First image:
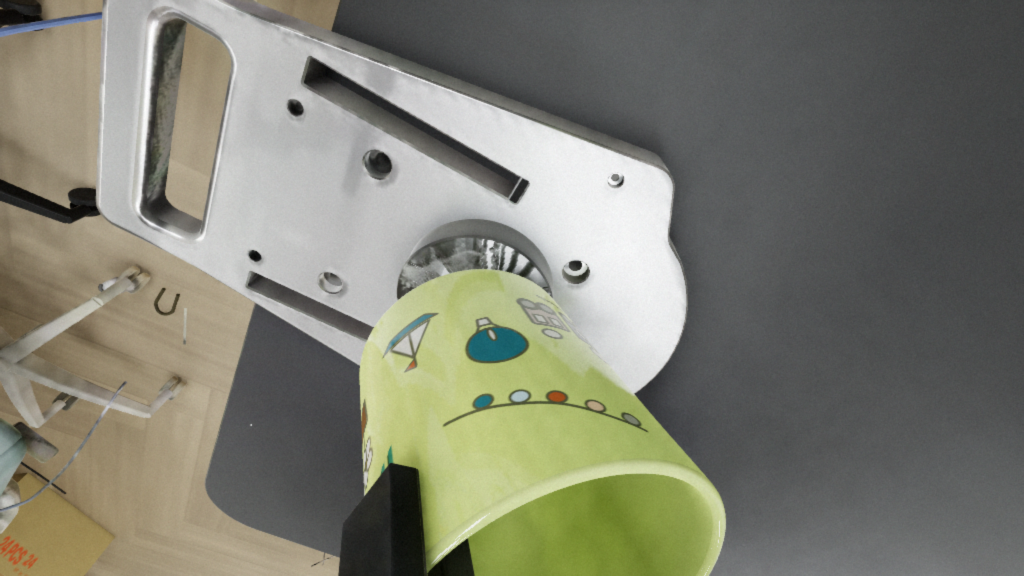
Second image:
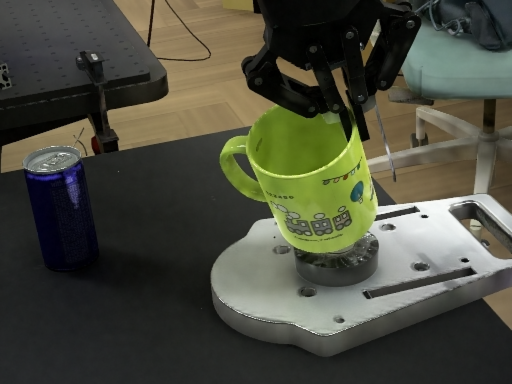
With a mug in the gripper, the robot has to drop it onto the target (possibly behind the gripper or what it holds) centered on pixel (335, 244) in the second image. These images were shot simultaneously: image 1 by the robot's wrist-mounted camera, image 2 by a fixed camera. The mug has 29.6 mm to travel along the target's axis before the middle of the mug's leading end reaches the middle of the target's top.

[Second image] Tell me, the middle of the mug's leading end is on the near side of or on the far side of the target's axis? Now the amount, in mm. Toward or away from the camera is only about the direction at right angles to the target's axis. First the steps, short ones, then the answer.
The second image: leading end at (327, 212), target at (335, 244)
The first image: leading end at (469, 362), target at (474, 308)
Let g be the gap along the axis, d the offset away from the second image's camera, and s the offset to the right in the second image
s ≈ -5.6 mm
In the second image it looks 26.4 mm out along the axis: 0.85 g + 0.53 d = 26.4
In the first image it looks 3.4 mm across the axis (right is positive): -0.56 d - 0.83 s = 3.4
Solving: g = 29.7 mm, d = 2.2 mm
Answer: 2.2 mm to the far side
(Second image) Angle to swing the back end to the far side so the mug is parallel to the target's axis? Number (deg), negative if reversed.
21
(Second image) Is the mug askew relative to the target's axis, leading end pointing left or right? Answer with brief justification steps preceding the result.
Leading end at (327, 212)
50 mm back along its center line: (313, 173)
If it were straight, that would be at (325, 158)
The difference has a component of 11.9 px left
At about 1.26 px/mm, that's 11.9 / 1.26 = 9.4 mm
Its back end leans asin(9.4 / 50) = 11° that way, so its leading end points right
Answer: right
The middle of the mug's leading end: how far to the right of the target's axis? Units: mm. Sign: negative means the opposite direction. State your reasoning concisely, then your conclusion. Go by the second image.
Leading end at (327, 212), target at (335, 244)
Gap along the axis ≈ 29.6 mm
Pushed straight on, it lands at (329, 243)
Its miss has a component of 6.7 px left
Scale that way ≈ 1.19 px/mm
Offset = 6.7 / 1.19 = 5.6 mm
Answer: -5.6
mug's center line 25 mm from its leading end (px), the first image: (486, 403)
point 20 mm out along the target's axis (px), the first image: (467, 336)
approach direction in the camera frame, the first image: [0.08, -0.55, 0.83]
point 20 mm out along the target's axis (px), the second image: (335, 223)
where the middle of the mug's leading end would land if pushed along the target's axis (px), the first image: (479, 318)
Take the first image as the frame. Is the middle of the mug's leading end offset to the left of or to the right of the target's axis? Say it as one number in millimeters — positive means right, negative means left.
3.3
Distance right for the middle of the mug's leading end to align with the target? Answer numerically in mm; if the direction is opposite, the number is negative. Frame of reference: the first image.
-3.3
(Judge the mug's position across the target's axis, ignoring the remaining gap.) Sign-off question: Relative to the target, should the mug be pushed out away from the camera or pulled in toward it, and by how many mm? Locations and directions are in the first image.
In toward the camera, 5.1 mm
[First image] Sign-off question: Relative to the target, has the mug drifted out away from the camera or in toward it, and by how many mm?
Out away from the camera, 5.1 mm
